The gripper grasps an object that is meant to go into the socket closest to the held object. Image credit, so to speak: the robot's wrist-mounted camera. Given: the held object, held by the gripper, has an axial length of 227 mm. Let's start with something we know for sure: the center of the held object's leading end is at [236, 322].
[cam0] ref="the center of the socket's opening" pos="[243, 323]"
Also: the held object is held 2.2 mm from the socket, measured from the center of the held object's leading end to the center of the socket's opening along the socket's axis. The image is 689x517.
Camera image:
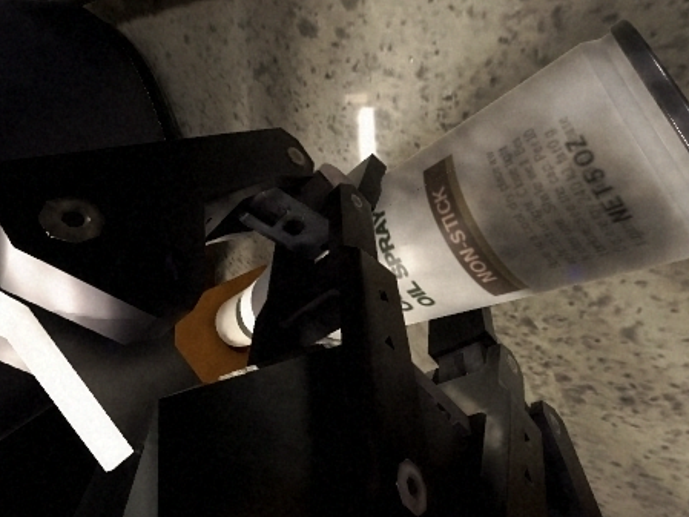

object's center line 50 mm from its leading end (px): [274, 305]
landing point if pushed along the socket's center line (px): [235, 323]
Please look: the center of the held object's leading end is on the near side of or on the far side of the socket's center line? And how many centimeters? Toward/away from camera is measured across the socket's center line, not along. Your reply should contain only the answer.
near side, 0.53 cm
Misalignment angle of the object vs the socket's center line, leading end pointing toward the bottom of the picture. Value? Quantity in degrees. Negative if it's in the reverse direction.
-1
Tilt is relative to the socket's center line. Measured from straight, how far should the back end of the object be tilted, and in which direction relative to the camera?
3°, away from the camera
